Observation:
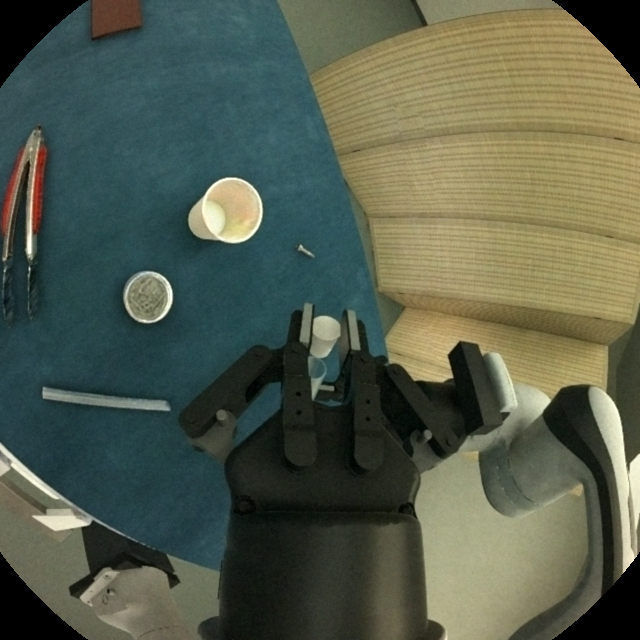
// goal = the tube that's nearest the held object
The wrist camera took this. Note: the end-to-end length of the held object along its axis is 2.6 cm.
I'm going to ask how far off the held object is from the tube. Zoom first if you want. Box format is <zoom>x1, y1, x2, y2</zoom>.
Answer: <zoom>240, 300, 340, 400</zoom>
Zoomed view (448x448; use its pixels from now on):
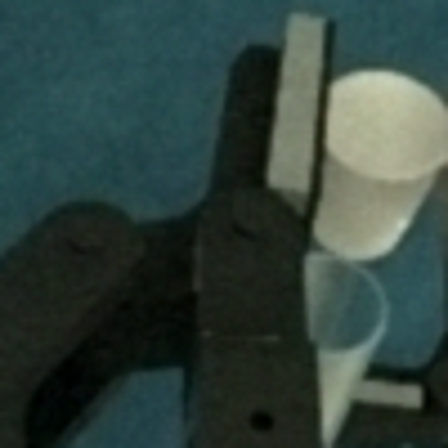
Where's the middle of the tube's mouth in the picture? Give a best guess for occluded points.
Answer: [327, 302]
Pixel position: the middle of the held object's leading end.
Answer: [354, 222]
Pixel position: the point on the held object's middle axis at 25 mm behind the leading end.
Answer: [384, 127]
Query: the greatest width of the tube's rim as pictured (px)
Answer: 110 px
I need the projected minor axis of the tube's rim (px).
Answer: 90 px
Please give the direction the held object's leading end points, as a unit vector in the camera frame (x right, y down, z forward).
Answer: [-0.18, 0.65, 0.74]
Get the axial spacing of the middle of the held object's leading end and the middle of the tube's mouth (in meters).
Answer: 0.0151 m
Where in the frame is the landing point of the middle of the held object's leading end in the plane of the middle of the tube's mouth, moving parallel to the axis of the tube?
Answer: [336, 272]
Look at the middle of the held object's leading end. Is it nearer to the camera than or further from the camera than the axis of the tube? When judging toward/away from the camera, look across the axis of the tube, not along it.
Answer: Further
